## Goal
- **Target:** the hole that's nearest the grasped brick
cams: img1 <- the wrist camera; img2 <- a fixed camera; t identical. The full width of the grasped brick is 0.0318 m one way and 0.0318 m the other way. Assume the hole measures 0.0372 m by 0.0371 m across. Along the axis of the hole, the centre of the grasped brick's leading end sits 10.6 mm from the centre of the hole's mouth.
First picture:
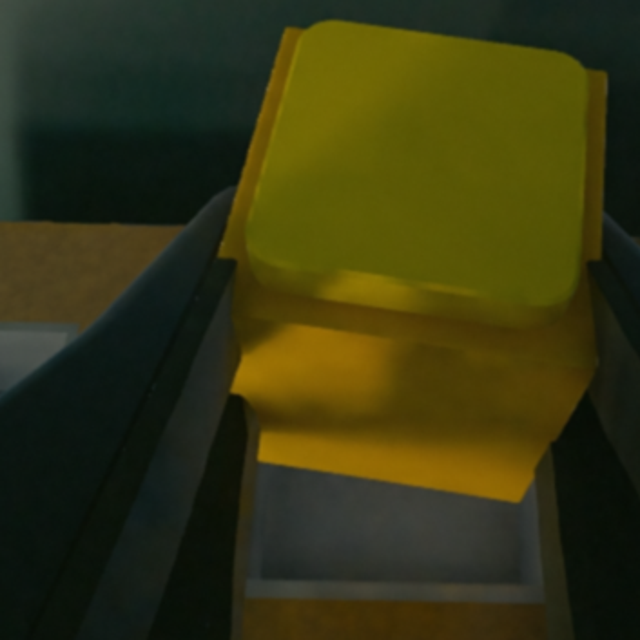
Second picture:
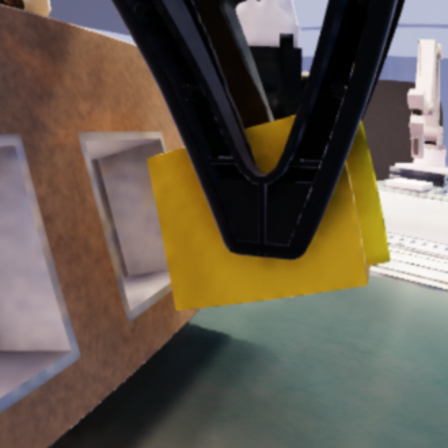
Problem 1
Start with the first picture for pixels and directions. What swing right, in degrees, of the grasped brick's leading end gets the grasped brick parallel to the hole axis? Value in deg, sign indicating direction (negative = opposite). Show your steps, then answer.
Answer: Leading end at (402, 356)
30 mm back along its center line: (418, 229)
If it were straight, that would be at (412, 227)
The difference has a component of 6.0 px right
At about 10.39 px/mm, that's 6.0 / 10.39 = 0.6 mm
Its tail end leans asin(0.6 / 30) = 1° that way, so its leading end points left
Answer: 1

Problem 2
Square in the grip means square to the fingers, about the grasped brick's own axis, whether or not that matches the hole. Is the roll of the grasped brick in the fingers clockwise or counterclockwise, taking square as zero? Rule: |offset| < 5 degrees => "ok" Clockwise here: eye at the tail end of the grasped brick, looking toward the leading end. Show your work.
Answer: Across its leading end, its midline runs from (276, 336) to (530, 375)
Square in the fingers, that would run from (274, 352) to (530, 360)
So it's rolled about 8° clockwise
Answer: Clockwise

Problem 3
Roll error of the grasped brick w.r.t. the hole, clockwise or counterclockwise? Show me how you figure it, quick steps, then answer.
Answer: Across its leading end, its midline runs from (276, 336) to (530, 375)
Matched to the hole, that would run from (274, 351) to (530, 360)
So it's rolled about 8° clockwise
Answer: Clockwise

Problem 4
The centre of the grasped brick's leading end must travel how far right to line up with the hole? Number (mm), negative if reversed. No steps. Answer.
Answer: -0.1

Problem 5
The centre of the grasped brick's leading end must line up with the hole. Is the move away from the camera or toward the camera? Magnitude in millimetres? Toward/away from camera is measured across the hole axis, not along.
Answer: Toward, 6.1 mm

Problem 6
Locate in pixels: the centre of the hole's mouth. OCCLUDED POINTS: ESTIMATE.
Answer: (396, 432)

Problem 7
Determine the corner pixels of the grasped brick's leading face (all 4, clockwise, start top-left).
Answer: (302, 230), (538, 265), (520, 504), (247, 460)

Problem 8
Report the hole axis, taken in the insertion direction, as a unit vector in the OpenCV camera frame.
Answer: [-0.03, 0.53, 0.84]

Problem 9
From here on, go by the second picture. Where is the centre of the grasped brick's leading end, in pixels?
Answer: (192, 229)

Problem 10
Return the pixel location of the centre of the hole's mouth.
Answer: (147, 212)

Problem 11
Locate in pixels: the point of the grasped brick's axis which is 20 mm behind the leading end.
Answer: (274, 212)

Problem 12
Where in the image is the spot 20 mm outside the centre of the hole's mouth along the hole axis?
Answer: (224, 195)

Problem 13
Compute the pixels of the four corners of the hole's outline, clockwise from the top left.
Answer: (85, 141), (160, 138), (193, 266), (130, 311)

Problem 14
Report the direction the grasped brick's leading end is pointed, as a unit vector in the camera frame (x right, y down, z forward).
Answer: [-0.80, 0.18, 0.57]

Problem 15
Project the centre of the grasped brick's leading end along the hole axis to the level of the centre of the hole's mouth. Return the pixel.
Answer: (153, 237)

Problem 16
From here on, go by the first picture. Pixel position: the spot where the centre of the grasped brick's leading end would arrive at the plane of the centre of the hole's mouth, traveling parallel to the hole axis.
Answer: (400, 388)
